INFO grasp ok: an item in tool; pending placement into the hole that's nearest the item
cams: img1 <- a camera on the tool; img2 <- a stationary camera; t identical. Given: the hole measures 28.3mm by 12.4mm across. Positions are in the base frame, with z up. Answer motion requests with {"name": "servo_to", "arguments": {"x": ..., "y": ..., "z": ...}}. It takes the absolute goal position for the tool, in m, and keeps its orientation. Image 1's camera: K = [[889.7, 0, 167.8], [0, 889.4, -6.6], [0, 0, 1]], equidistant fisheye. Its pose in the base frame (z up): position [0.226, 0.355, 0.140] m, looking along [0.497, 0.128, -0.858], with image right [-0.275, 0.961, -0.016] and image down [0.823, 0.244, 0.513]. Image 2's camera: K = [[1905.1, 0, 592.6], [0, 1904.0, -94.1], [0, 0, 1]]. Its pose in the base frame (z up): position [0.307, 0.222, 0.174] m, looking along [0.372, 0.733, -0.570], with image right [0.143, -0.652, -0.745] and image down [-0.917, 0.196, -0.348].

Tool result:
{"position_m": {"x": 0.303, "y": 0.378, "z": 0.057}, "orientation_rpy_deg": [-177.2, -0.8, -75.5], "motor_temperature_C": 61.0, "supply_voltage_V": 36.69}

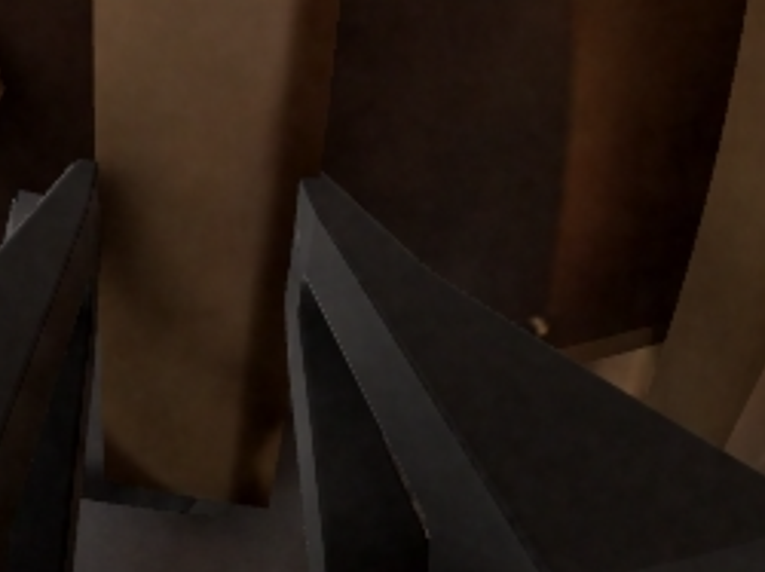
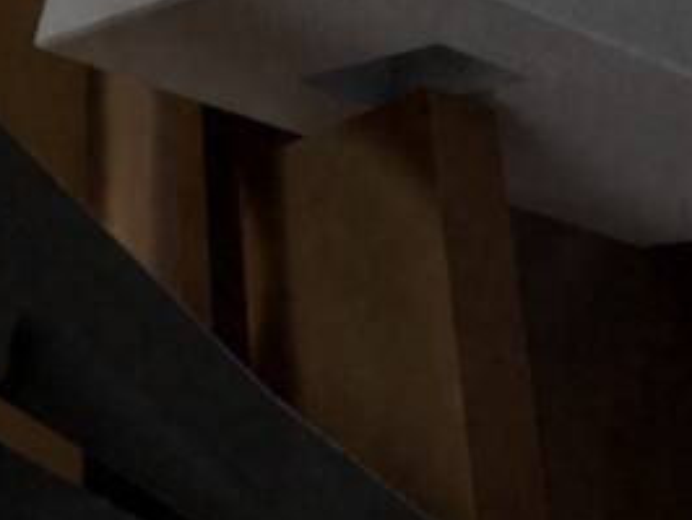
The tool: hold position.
{"name": "servo_to", "arguments": {"x": 0.303, "y": 0.378, "z": 0.057}}

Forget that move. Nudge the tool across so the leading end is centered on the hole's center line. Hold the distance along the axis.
{"name": "servo_to", "arguments": {"x": 0.303, "y": 0.373, "z": 0.056}}
